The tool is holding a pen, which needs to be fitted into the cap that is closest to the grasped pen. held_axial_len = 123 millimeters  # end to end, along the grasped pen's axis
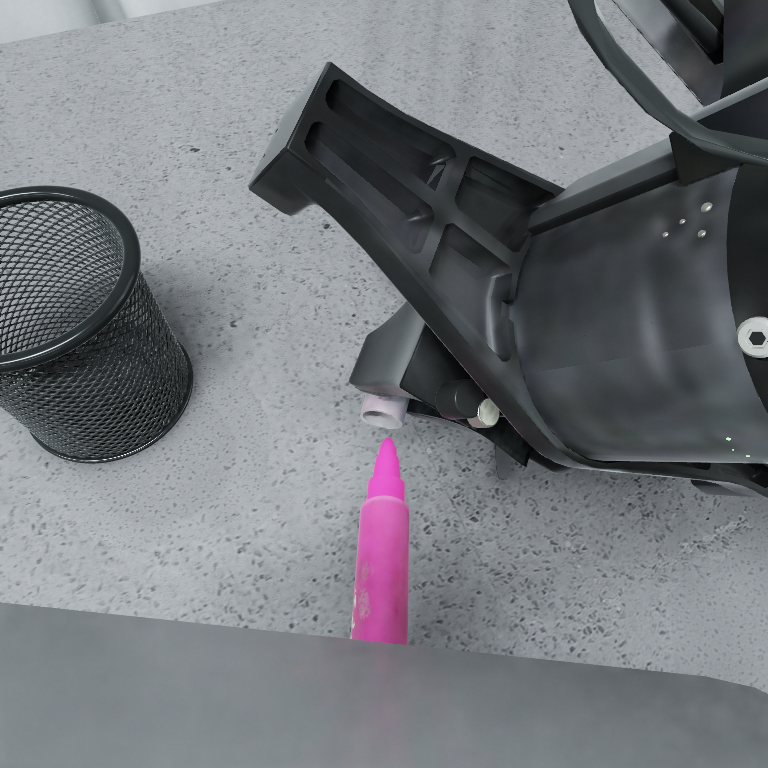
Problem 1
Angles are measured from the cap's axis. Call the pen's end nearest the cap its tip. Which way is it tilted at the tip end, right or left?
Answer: left
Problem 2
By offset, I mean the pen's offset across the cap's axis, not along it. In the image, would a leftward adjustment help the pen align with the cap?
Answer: Yes
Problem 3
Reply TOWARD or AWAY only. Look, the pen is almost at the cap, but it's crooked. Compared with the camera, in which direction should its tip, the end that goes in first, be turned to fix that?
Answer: TOWARD
